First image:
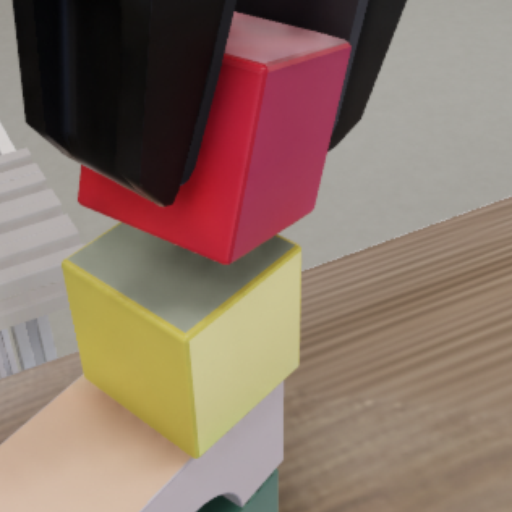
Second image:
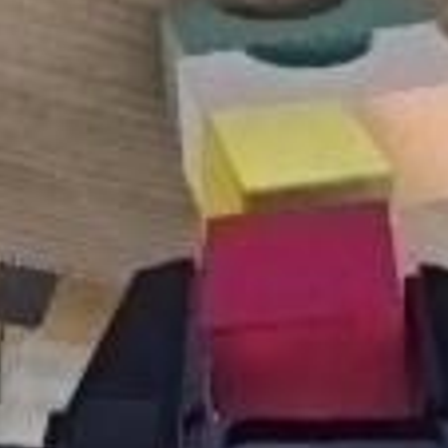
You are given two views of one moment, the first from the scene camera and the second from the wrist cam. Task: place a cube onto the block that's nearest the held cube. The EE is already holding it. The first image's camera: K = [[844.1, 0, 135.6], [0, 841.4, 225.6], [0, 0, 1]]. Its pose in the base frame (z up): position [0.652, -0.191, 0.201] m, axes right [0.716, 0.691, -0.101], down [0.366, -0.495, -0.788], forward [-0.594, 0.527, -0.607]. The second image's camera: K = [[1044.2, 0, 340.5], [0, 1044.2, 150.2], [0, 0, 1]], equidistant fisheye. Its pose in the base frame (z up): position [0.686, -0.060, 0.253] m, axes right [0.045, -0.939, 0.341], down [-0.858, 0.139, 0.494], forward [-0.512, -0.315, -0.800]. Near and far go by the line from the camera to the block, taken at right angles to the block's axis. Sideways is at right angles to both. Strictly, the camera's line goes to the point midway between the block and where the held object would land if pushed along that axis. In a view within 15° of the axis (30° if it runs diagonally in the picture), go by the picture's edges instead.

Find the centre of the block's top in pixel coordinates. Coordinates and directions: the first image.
(179, 252)

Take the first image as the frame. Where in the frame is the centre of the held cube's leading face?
(199, 209)

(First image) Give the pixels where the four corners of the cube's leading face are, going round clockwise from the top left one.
(74, 205), (177, 162), (315, 212), (227, 269)

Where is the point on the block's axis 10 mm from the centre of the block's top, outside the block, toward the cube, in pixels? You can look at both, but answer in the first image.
(175, 204)

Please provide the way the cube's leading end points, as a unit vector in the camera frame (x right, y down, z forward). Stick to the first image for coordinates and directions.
[-0.12, 0.90, 0.42]

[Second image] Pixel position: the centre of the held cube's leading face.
(306, 273)

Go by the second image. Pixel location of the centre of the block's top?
(318, 251)

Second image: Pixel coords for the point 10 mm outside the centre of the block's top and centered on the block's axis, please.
(336, 283)

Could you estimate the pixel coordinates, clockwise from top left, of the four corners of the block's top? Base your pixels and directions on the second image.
(241, 191), (401, 170), (385, 302), (237, 327)

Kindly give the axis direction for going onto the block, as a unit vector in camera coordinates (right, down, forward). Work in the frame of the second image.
[-0.34, -0.49, 0.80]

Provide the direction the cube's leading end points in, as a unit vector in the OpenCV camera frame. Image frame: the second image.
[-0.04, -0.51, 0.86]

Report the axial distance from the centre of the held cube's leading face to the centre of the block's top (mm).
6.8 mm

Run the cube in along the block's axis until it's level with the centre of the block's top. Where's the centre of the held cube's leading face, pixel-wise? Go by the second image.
(294, 250)

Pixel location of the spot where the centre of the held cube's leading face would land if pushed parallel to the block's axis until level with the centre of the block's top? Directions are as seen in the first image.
(201, 241)

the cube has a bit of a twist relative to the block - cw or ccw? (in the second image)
ccw

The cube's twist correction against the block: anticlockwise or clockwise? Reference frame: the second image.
The twist correction is clockwise.

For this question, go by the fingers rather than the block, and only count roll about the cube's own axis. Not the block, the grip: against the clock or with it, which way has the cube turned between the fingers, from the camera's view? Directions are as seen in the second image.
against

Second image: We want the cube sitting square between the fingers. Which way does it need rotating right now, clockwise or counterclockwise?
It needs rotating clockwise, by 9°.

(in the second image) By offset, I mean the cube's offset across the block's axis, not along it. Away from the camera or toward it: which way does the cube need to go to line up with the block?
away

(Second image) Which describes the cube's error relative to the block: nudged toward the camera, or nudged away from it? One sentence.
It's nudged toward the camera.

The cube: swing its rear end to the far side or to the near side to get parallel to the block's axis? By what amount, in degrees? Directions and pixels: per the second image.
far side, 8 deg

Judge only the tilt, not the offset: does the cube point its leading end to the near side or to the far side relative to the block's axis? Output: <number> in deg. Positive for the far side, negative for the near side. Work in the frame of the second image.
8

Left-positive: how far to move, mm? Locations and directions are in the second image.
-3.7 mm

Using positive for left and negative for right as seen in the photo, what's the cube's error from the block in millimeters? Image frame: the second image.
+3.7 mm

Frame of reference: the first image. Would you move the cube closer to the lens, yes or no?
Yes

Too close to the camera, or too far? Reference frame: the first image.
Too far.
